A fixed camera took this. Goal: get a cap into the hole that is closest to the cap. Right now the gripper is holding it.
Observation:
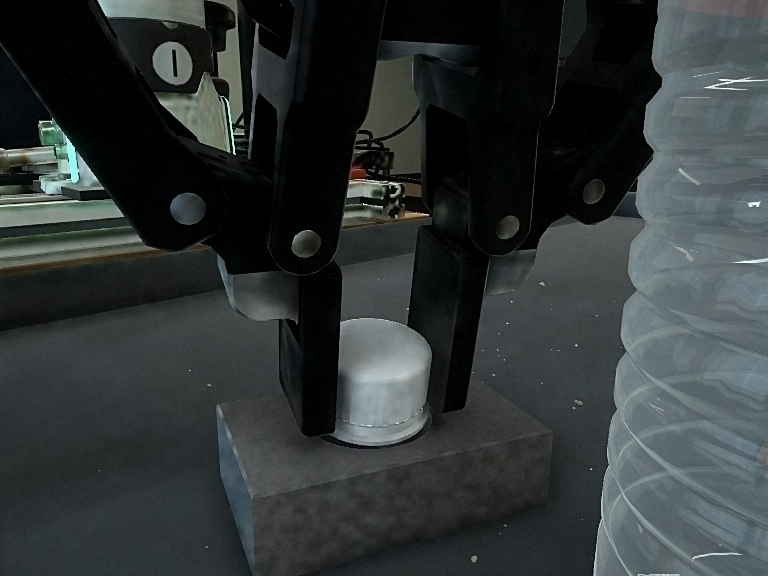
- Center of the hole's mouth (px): (369,417)
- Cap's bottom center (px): (368,406)
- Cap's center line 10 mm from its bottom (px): (371,369)
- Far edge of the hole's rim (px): (369,391)
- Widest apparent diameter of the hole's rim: 125 px
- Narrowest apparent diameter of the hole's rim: 57 px
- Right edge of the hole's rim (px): (432,417)
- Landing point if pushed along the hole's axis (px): (368,418)
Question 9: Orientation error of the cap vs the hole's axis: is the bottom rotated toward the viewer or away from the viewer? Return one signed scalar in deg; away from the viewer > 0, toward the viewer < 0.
12
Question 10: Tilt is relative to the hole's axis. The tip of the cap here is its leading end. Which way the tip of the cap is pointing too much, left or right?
It points too much to the left.
